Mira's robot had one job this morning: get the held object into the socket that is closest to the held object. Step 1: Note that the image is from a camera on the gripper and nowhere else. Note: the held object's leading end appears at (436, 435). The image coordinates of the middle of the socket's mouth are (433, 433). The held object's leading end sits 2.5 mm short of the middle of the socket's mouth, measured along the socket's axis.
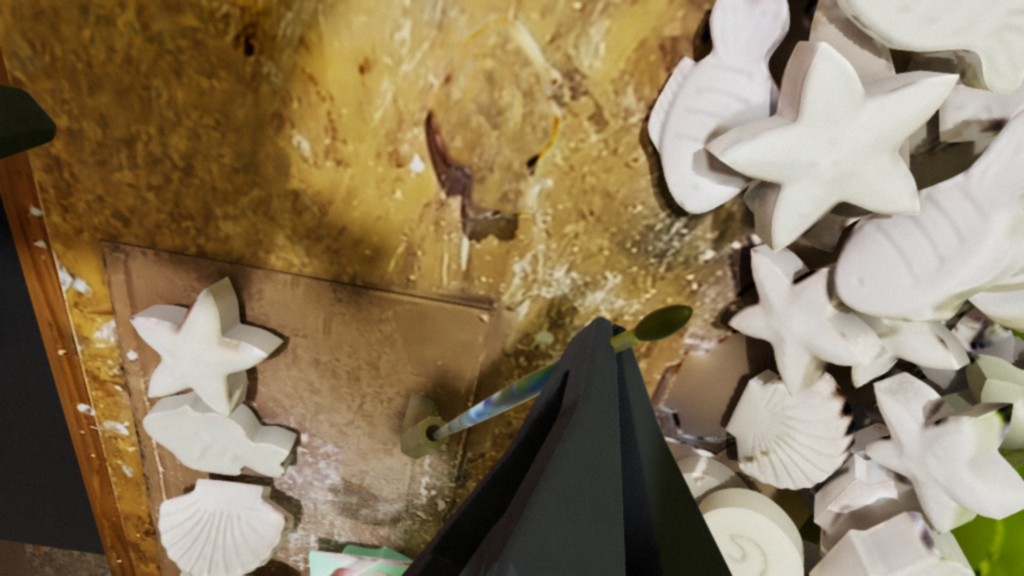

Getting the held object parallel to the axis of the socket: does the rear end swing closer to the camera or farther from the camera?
Farther
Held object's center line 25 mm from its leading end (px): (450, 428)
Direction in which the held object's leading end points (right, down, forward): [-0.36, 0.34, 0.87]
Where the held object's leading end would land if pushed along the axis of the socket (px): (434, 436)
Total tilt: 6.0 degrees
